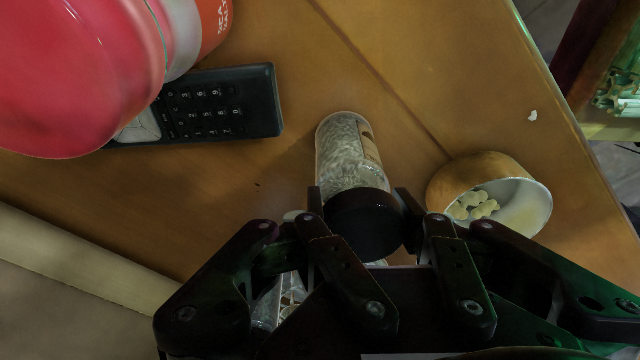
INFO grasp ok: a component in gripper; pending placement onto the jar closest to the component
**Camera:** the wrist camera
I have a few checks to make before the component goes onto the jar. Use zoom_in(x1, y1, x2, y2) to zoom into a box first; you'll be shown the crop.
zoom_in(310, 150, 440, 280)
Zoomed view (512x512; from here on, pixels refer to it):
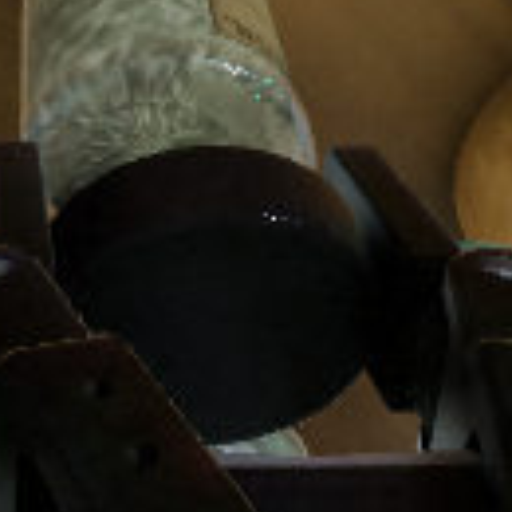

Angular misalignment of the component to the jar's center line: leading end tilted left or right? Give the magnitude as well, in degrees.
1° left

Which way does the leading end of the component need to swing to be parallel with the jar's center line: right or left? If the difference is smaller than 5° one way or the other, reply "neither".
neither

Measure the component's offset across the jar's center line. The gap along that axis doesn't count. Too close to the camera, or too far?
Too far.

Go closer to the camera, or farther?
Closer.

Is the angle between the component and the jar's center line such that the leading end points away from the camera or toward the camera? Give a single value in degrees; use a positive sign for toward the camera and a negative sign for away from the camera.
1

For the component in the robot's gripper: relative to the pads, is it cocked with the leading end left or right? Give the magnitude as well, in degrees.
0°
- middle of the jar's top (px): [166, 186]
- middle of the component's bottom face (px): [196, 271]
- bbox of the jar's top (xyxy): [17, 61, 316, 293]
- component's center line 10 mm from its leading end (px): [207, 326]
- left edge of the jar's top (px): [19, 208]
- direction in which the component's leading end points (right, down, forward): [-0.03, -0.61, 0.79]
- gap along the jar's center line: 15.7 mm
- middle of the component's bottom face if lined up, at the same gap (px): [177, 261]
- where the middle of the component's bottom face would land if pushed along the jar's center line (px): [184, 196]
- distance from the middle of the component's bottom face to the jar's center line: 3.3 mm
